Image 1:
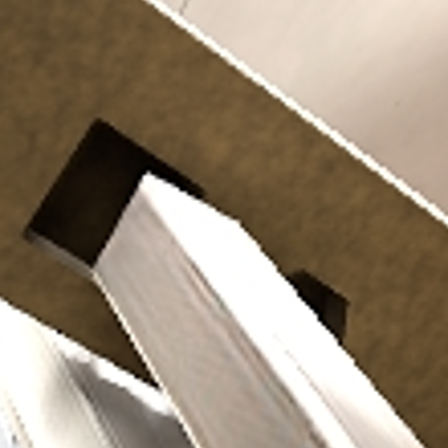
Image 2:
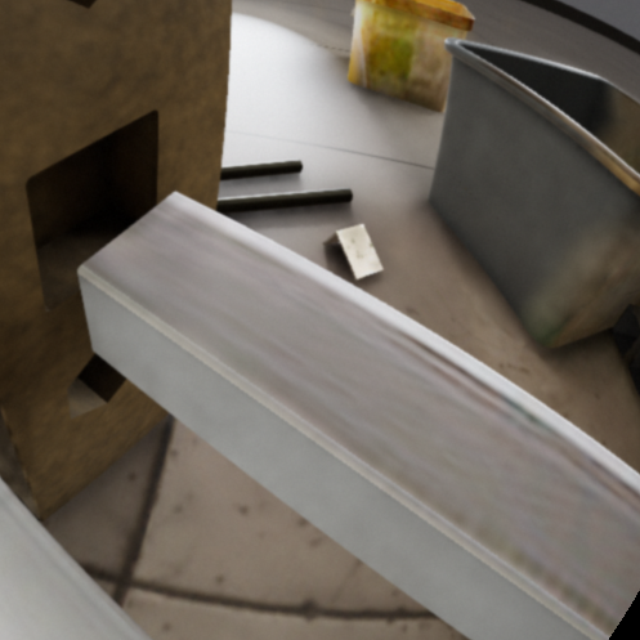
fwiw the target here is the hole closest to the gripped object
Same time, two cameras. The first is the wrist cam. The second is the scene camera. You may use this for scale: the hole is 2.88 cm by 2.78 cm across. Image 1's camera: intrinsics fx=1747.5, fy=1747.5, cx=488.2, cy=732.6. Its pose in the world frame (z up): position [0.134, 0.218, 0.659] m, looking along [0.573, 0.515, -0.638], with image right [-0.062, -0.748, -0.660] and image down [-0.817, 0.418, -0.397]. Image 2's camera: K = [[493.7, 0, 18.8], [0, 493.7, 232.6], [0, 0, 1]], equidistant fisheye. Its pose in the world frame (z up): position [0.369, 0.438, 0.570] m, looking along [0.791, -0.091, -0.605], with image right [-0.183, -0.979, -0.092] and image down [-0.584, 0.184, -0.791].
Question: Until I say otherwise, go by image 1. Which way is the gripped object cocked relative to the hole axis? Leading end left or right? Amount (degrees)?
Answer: Right, 1.4 deg
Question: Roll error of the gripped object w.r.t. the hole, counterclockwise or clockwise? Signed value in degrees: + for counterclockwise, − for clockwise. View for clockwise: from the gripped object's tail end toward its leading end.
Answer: 4.7
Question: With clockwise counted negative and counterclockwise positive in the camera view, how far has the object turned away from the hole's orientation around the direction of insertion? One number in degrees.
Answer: +4.7°
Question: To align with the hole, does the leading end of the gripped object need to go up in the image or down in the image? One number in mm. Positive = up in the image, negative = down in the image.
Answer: 6.3
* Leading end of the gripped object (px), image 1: (166, 248)
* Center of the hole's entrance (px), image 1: (115, 214)
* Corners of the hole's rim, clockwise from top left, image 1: (96, 115), (208, 191), (132, 305), (19, 236)
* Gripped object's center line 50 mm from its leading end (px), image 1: (229, 338)
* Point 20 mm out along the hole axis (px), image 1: (139, 246)
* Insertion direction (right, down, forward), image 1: [-0.40, -0.54, 0.74]
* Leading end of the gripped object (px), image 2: (135, 274)
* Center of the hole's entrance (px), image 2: (102, 212)
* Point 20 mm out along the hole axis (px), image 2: (199, 269)
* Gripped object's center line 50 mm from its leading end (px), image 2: (387, 442)
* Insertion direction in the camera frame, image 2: [-0.61, -0.44, 0.66]
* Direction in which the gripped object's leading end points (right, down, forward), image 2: [-0.59, -0.42, 0.68]
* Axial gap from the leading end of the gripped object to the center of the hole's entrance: 6.9 mm
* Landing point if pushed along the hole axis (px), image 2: (107, 256)
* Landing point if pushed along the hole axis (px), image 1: (157, 238)
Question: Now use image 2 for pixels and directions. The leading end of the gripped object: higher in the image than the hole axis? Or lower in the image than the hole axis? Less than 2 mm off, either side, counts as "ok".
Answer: Lower
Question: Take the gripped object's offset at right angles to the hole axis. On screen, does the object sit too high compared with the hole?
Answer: No
